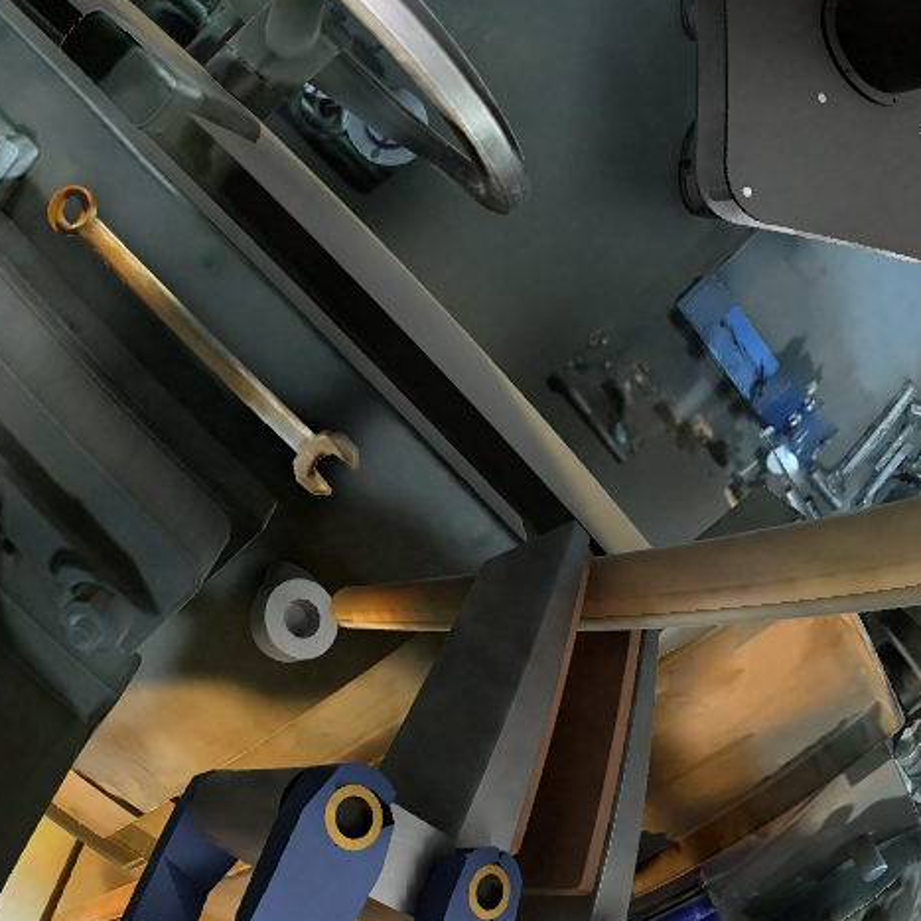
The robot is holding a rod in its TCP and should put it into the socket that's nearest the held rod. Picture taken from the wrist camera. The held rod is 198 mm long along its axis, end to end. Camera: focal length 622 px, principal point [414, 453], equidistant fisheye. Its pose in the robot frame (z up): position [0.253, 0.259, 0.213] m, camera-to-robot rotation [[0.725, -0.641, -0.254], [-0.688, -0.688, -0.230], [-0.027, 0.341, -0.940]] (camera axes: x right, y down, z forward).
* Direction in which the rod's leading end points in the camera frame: [-0.50, 0.23, 0.83]
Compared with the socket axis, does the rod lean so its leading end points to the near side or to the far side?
Far side
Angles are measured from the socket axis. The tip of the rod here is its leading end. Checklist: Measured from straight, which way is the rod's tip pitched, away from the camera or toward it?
The tip is pitched 8° away from the camera.
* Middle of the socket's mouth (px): [302, 618]
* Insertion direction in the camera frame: [-0.59, 0.34, 0.74]
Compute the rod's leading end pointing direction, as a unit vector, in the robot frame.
[-0.72, 0.00, -0.69]
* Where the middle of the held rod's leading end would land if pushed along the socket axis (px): [302, 620]
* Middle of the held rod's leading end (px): [348, 607]
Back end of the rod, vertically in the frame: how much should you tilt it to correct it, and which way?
6°, up
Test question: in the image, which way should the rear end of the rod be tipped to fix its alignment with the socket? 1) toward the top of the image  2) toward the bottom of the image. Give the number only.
1
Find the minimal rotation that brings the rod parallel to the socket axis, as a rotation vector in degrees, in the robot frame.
[0, 10, 0]
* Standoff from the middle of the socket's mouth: 33.2 mm
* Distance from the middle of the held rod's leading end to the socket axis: 0.6 mm
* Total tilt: 10°
